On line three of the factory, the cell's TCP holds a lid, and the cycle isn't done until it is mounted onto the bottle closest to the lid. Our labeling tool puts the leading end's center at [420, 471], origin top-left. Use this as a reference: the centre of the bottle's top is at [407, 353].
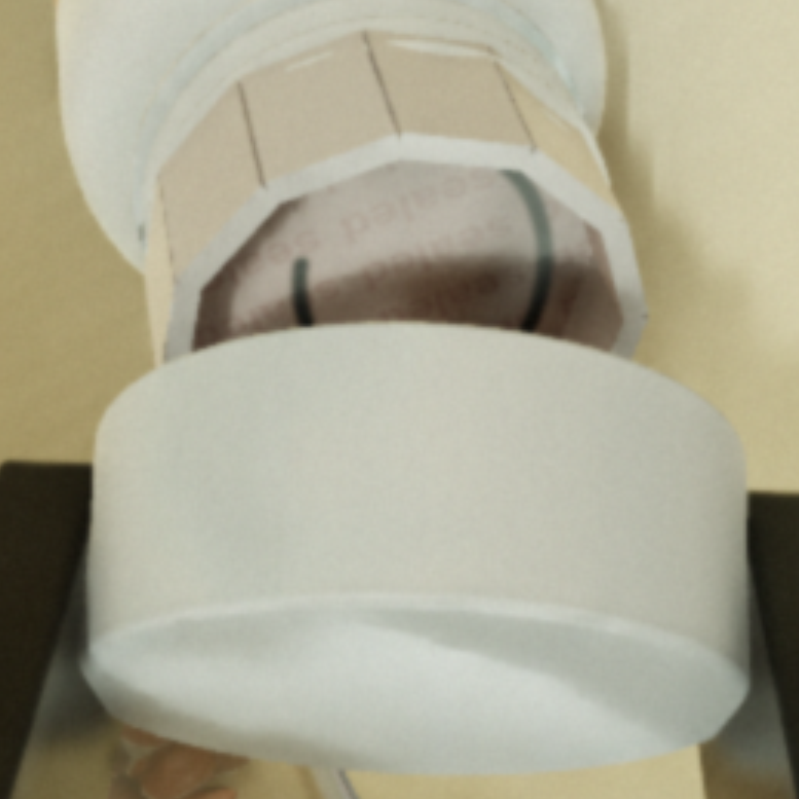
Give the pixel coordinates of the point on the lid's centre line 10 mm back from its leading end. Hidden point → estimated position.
[414, 609]
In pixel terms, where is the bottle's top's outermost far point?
[455, 518]
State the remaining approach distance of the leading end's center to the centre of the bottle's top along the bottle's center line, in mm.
15 mm
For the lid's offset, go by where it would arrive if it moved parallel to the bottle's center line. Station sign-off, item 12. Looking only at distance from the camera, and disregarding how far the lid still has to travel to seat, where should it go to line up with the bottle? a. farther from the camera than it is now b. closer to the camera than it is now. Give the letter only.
a
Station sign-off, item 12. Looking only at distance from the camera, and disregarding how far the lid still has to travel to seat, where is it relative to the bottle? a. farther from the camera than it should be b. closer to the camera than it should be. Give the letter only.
b
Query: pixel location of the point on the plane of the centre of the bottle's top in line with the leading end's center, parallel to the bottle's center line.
[381, 338]
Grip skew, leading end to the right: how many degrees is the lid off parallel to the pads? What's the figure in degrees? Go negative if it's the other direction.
0
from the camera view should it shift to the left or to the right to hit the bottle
to the right
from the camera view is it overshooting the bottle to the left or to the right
to the left
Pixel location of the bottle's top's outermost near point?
[346, 145]
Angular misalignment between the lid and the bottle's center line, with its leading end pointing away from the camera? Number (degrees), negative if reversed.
-21
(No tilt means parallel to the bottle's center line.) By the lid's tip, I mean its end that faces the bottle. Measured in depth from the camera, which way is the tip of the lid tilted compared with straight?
Toward the camera
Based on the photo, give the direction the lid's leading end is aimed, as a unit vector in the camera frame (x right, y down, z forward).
[0.04, -0.94, 0.35]
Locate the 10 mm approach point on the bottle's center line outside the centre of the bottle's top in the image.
[433, 439]
